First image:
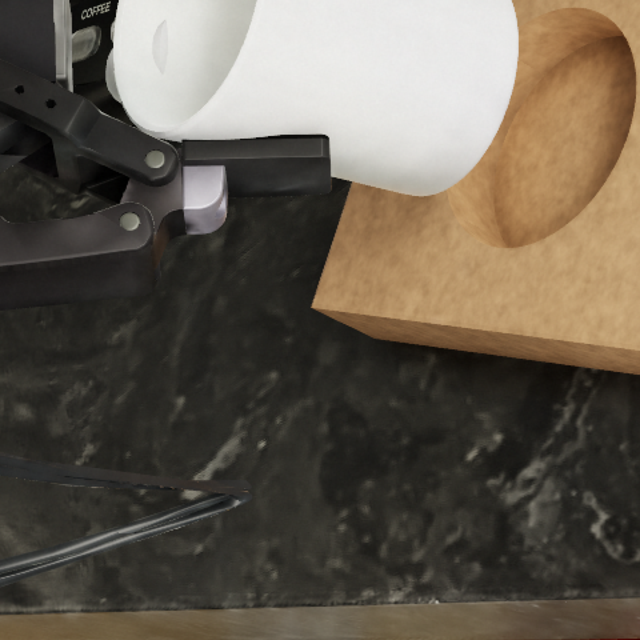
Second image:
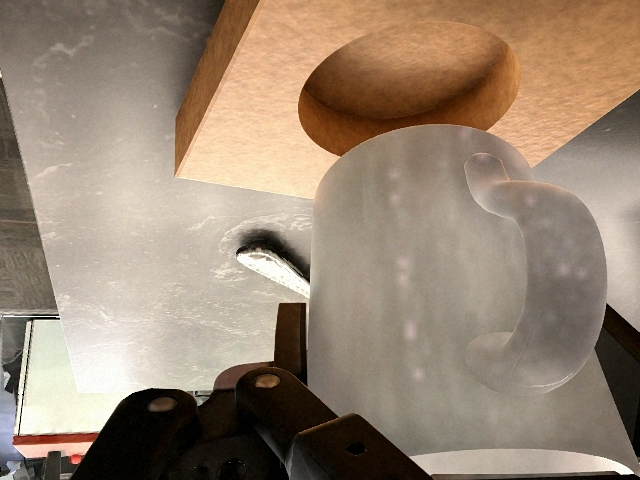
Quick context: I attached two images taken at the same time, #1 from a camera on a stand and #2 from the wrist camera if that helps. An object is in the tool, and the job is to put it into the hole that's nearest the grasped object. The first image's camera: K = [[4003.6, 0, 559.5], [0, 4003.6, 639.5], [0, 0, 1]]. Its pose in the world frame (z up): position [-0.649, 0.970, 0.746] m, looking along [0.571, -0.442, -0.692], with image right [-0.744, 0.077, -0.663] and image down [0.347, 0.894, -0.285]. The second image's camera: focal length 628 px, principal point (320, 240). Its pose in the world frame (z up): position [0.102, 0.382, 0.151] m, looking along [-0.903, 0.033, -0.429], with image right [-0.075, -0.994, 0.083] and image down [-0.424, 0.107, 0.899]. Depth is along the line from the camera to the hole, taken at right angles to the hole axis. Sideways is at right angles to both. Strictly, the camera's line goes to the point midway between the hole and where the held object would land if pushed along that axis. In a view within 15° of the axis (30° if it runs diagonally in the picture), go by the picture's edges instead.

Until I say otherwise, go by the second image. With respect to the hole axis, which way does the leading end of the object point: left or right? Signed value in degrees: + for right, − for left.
1
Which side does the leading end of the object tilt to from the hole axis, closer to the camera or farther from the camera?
farther
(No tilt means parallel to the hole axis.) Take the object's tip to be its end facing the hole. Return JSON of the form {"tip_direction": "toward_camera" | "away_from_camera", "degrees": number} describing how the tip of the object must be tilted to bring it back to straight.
{"tip_direction": "toward_camera", "degrees": 11}
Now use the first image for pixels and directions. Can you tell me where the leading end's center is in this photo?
(449, 82)
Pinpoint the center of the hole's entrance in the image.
(538, 127)
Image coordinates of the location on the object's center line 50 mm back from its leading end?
(297, 33)
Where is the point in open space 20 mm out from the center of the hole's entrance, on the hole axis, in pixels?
(489, 99)
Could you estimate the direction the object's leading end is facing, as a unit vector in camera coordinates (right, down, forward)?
[0.78, 0.17, 0.60]
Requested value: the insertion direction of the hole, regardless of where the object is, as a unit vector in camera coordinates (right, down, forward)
[0.66, 0.28, 0.69]
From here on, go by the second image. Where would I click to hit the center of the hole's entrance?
(407, 103)
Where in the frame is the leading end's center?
(421, 199)
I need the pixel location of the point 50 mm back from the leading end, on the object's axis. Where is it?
(443, 354)
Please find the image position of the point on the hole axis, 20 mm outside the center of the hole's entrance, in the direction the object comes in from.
(417, 155)
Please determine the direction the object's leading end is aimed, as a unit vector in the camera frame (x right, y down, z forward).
[-0.02, -0.81, 0.59]
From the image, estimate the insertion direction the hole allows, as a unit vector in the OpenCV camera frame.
[-0.08, -0.90, 0.43]
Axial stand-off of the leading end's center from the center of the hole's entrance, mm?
35.6 mm
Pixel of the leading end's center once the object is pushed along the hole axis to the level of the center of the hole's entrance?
(404, 102)
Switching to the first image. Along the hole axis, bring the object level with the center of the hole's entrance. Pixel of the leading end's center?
(538, 131)
